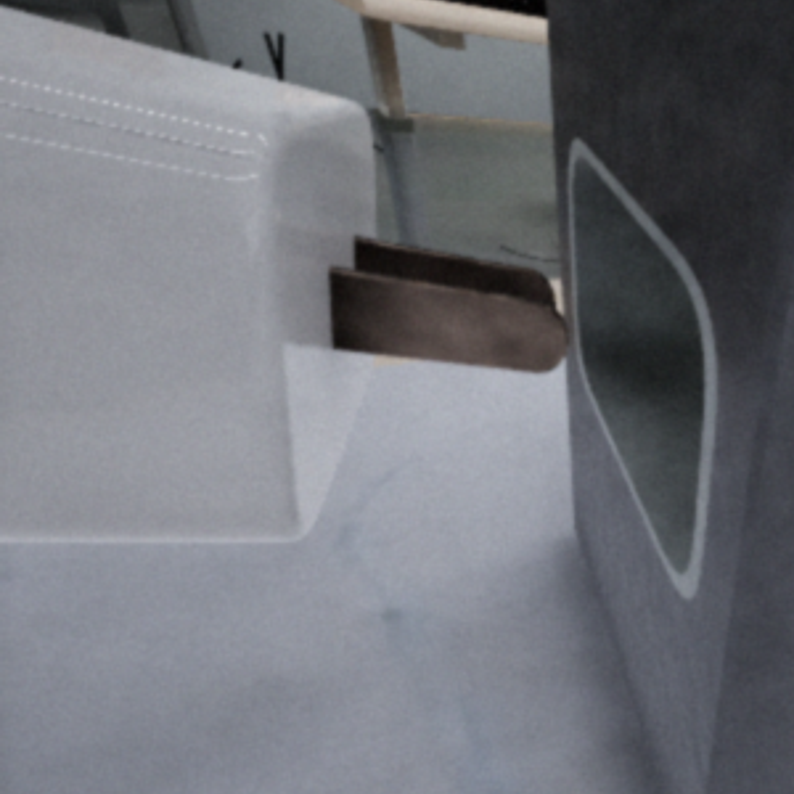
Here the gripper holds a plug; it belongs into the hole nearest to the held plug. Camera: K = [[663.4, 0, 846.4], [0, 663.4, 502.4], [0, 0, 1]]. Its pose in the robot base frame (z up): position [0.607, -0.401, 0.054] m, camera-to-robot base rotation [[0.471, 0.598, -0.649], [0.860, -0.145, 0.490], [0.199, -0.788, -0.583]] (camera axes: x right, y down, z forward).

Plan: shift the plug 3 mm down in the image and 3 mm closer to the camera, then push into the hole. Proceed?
Not yet. That move goes the wrong way. Swing the plug's tail end 10° down in the image, pivoting on its leading end. Turn it 8° clockwise, as seen from its tail end. Shift the plug 3 mm down in the image and 3 mm farther from the camera. Then push it straight in.
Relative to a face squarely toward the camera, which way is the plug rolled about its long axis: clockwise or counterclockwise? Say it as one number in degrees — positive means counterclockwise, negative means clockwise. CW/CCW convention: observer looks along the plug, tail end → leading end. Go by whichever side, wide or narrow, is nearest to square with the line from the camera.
-15
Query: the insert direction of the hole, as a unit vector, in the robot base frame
[0.00, 1.00, 0.00]
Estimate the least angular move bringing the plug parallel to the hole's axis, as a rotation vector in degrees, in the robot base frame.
[8, 0, 6]
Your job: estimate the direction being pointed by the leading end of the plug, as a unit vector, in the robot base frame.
[0.10, 0.98, -0.14]
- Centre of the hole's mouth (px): [622, 348]
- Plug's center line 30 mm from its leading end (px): [125, 254]
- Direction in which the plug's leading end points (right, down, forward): [0.86, 0.03, 0.50]
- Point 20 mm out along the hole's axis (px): [398, 354]
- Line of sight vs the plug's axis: 84°
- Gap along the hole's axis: 6 mm
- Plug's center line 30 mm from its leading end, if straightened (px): [132, 326]
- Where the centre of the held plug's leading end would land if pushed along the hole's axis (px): [626, 321]
